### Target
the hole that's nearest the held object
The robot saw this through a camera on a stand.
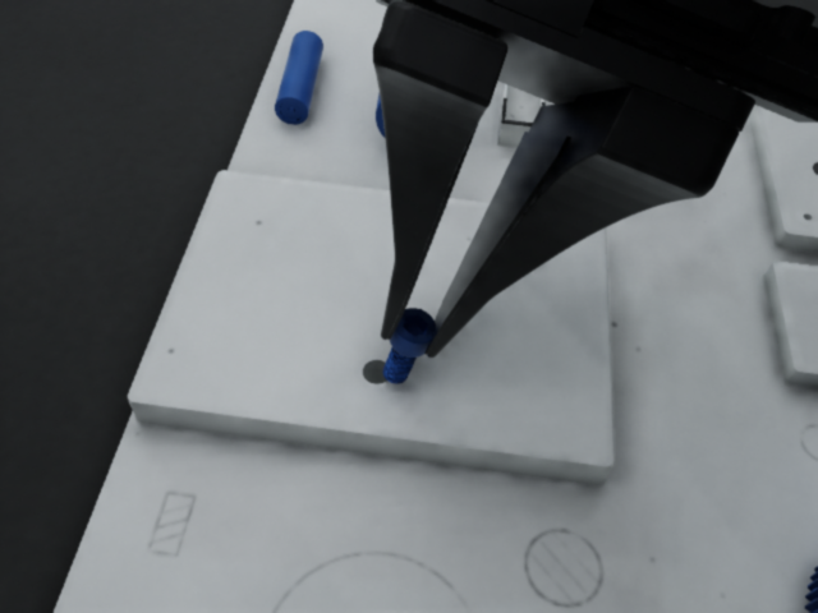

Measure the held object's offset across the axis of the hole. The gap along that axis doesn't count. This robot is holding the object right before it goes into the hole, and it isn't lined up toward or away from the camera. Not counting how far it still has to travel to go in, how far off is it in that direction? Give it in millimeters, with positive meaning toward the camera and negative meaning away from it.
+2 mm
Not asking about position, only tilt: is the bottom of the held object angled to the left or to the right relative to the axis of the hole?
left
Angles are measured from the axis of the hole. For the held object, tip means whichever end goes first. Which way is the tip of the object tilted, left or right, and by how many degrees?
Left, 10 degrees
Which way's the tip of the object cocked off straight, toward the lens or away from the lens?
Away
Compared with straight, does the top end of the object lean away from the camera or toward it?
toward
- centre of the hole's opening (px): (376, 371)
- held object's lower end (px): (395, 373)
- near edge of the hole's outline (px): (376, 383)
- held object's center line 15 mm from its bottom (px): (405, 349)
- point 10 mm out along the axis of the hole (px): (377, 354)
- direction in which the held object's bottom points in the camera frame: [-0.23, 0.56, 0.79]
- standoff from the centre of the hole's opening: 3 mm
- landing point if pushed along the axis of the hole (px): (394, 378)
